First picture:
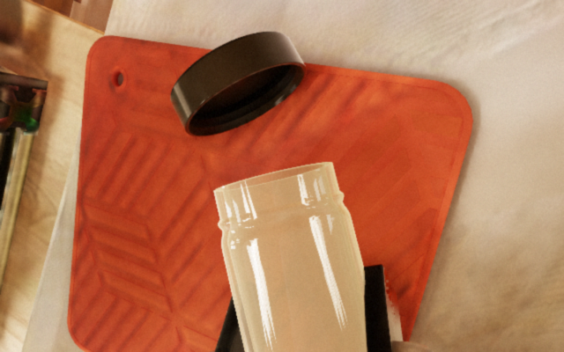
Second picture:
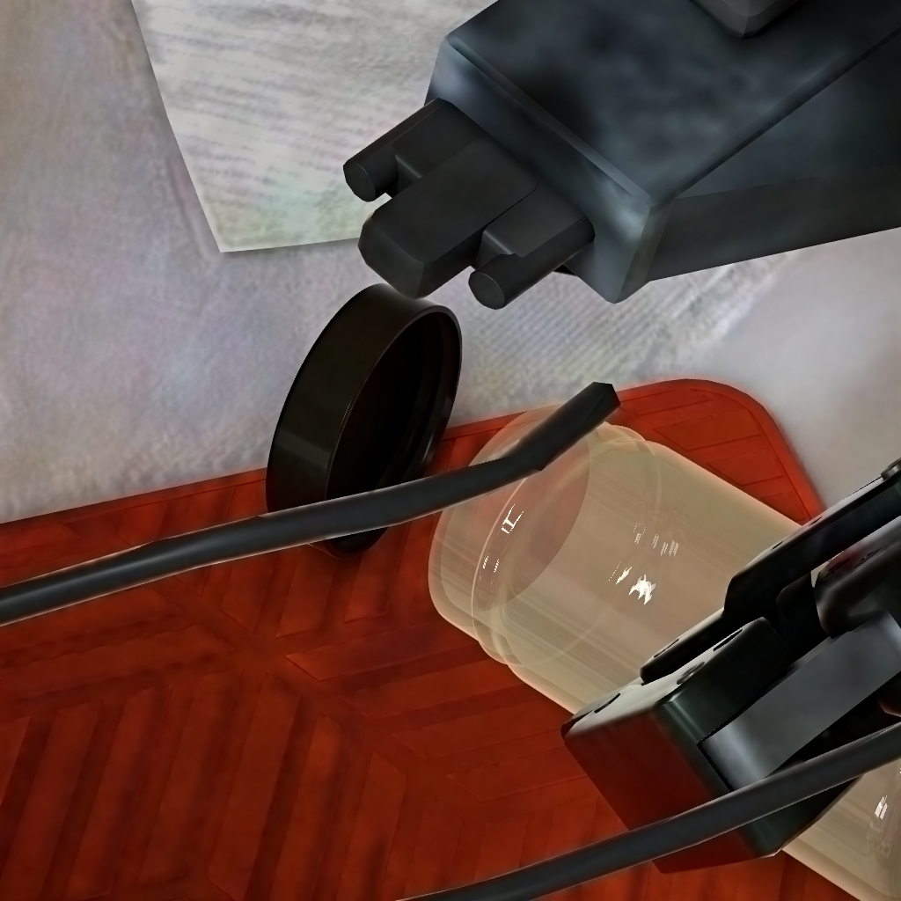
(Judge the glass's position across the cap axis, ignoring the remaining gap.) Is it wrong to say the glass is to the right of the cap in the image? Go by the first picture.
Yes
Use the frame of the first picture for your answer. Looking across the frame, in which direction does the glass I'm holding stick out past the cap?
To the left.
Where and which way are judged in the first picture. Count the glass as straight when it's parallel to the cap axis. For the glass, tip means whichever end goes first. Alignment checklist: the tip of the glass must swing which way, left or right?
left
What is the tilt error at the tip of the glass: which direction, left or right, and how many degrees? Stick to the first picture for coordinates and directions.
Right, 14.5°
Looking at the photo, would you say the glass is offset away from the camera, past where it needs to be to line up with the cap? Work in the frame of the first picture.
Yes
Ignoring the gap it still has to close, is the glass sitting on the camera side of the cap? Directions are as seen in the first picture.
No
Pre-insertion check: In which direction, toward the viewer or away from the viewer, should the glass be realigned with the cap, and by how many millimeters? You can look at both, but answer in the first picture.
Toward the viewer, 2.8 mm
